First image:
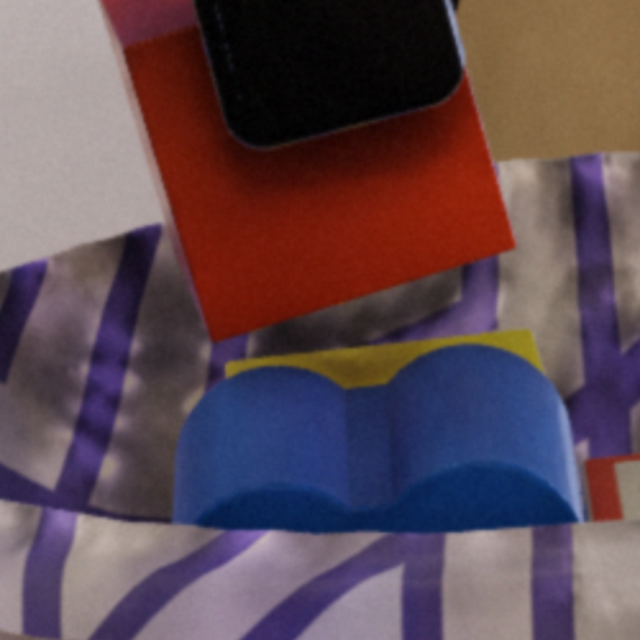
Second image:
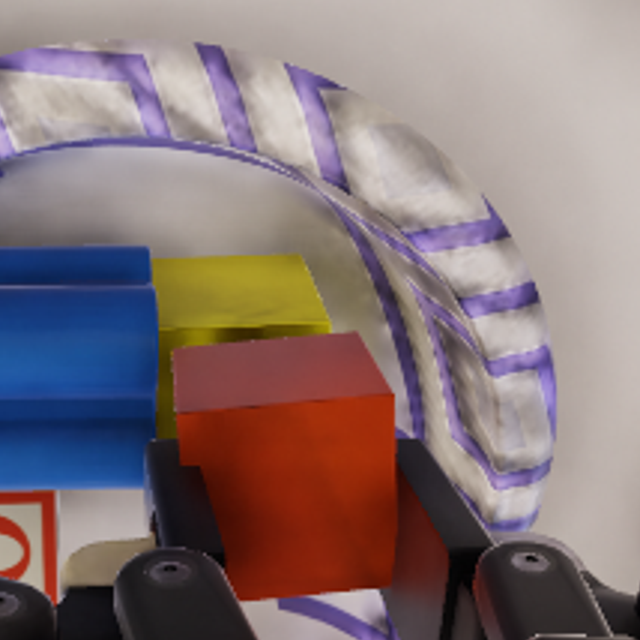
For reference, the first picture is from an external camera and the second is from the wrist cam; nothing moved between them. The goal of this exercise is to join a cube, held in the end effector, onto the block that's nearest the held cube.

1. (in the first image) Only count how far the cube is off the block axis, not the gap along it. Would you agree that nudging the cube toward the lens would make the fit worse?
No
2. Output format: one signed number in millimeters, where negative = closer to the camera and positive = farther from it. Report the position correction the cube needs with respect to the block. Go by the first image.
-3.1
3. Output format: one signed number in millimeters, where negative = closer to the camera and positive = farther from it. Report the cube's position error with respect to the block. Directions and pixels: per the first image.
3.1
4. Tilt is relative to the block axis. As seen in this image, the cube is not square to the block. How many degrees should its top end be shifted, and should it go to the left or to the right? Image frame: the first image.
10 degrees, to the right
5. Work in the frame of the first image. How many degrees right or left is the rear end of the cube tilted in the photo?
10° left.
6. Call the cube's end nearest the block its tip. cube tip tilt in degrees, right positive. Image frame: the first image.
10
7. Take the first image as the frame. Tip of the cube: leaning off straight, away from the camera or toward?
Away
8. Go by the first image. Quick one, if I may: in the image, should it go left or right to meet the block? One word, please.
right
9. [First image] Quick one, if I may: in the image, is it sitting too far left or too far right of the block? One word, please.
left
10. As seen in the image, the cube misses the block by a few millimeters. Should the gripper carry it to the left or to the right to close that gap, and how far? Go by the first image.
To the right, 2.6 mm
